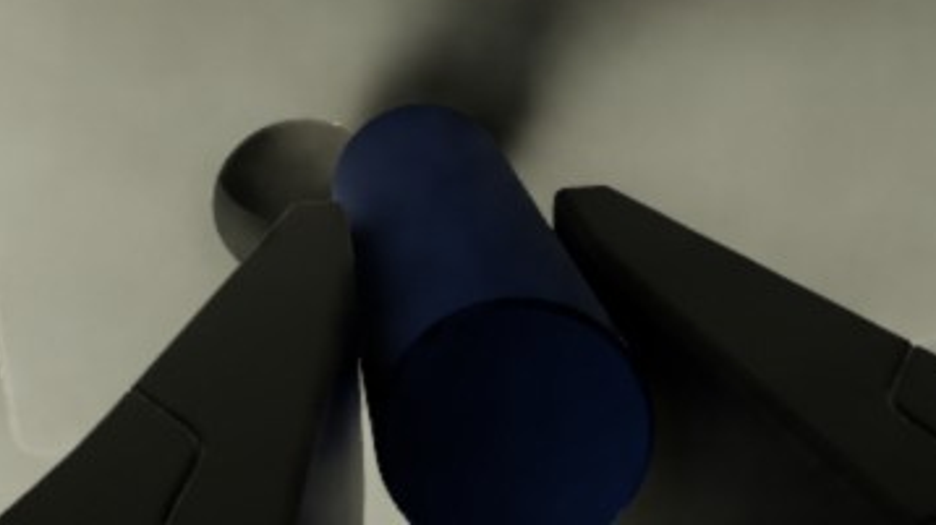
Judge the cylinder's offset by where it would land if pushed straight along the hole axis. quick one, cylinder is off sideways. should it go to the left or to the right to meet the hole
to the left

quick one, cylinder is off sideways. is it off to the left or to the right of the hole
to the right

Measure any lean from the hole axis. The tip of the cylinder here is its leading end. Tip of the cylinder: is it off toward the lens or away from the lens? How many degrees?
Away from the lens, 8°
